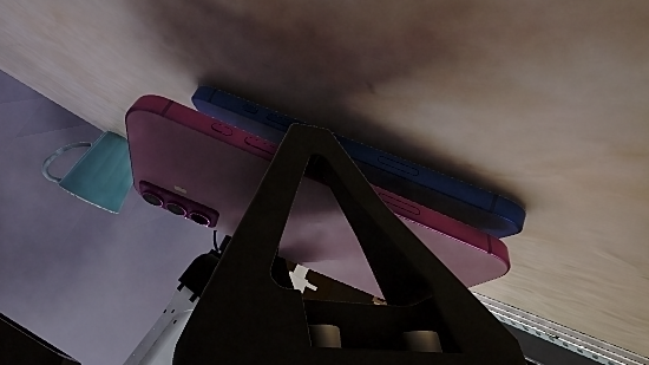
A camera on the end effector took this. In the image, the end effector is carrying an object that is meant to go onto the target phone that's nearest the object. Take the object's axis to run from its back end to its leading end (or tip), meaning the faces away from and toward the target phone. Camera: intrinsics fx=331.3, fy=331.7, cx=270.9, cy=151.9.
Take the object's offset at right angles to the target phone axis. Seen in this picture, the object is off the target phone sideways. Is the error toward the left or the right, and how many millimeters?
Toward the left, 6 mm

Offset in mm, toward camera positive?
18 mm

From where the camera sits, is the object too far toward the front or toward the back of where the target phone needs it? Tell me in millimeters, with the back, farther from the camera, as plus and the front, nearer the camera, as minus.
-18 mm

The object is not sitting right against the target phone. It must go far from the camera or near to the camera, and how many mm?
Far from the camera, by 18 mm.

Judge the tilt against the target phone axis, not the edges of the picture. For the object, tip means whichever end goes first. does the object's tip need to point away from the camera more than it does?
no

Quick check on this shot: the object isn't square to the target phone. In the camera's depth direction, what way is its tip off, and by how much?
Away from the camera, 22°

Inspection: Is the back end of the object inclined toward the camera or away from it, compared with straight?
The back end is inclined 22° toward the camera.

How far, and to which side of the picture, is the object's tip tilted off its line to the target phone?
8° to the left

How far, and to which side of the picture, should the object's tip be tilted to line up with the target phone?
8° to the right

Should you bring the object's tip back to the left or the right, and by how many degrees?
The right, 8°

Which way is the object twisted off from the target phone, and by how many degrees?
Clockwise, 16°

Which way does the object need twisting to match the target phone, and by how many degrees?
Counterclockwise, 16°

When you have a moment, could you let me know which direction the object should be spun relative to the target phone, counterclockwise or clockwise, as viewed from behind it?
Counterclockwise
